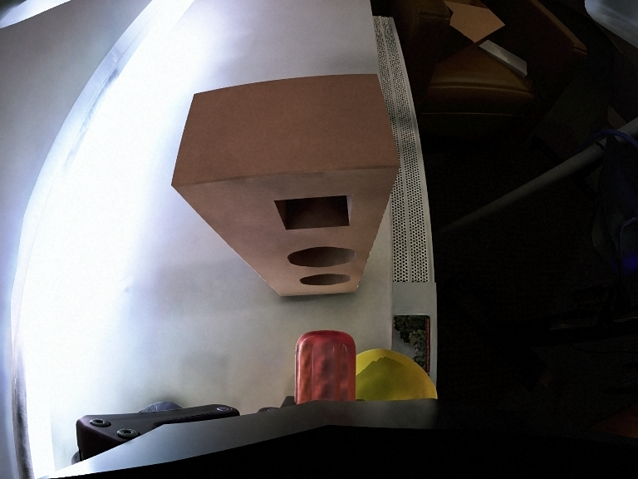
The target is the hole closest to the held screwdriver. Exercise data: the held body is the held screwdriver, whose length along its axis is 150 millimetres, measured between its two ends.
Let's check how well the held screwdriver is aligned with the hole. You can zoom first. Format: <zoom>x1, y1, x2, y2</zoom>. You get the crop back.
<zoom>230, 230, 440, 440</zoom>
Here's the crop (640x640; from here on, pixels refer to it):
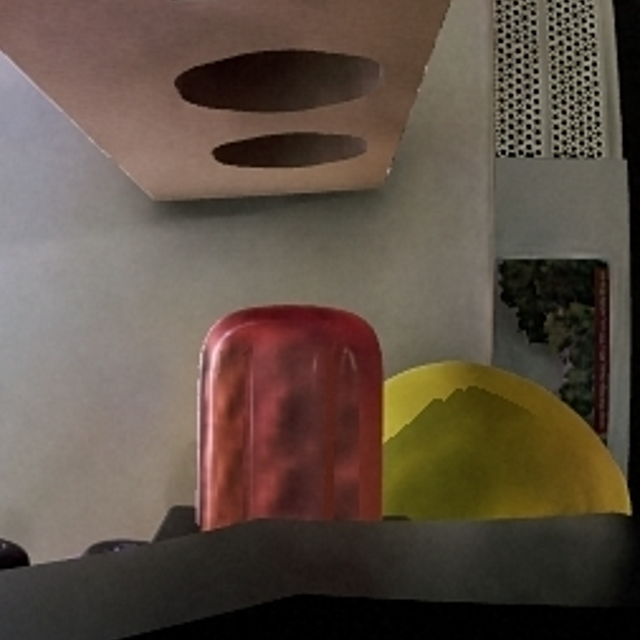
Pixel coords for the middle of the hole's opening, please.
(280, 84)
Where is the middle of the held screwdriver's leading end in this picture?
(292, 305)
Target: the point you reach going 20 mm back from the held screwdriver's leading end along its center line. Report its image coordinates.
(291, 431)
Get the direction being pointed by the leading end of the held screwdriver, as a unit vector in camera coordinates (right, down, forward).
[0.01, -0.94, 0.35]
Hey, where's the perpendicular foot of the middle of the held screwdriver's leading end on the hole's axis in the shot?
(292, 303)
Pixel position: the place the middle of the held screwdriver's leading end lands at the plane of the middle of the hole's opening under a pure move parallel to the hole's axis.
(281, 95)
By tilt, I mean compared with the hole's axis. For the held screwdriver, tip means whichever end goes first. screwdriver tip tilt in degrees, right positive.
3
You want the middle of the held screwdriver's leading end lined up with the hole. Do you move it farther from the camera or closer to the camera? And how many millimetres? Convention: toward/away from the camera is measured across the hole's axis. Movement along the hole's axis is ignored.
6.1 mm closer
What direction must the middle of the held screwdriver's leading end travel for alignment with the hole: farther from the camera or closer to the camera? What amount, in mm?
6.1 mm closer
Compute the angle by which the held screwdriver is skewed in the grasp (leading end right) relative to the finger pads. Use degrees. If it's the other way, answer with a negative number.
-2
